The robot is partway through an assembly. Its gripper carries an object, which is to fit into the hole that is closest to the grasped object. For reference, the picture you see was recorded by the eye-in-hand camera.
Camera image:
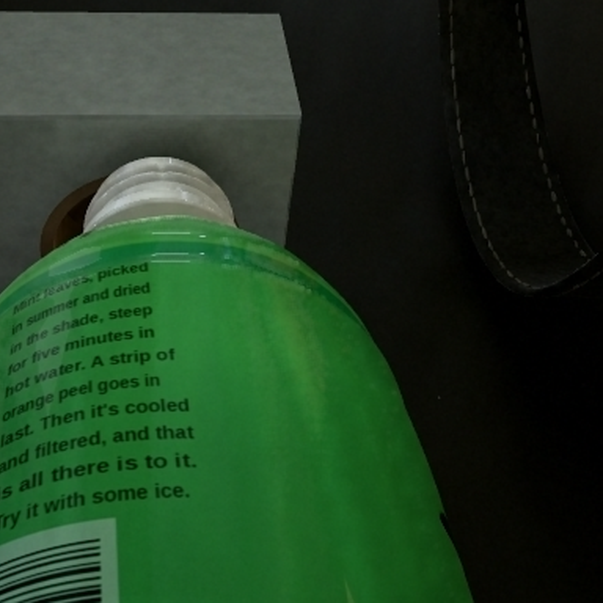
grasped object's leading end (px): [158, 214]
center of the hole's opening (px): [141, 249]
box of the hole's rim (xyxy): [53, 181, 228, 310]
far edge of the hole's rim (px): [145, 310]
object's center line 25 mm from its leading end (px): [162, 290]
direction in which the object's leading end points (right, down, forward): [-0.07, -0.57, 0.82]
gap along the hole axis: 8 mm
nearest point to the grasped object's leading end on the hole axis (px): [142, 275]
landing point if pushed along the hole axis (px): [156, 189]
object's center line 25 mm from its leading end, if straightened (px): [164, 309]

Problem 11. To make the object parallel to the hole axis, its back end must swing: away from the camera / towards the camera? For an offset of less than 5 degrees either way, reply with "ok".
away

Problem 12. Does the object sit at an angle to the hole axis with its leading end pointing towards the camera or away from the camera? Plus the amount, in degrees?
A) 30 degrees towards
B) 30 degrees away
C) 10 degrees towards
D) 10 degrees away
D

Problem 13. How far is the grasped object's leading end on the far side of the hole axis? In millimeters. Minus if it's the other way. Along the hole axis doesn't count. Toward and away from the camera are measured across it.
-16

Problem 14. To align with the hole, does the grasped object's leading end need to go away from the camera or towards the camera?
away
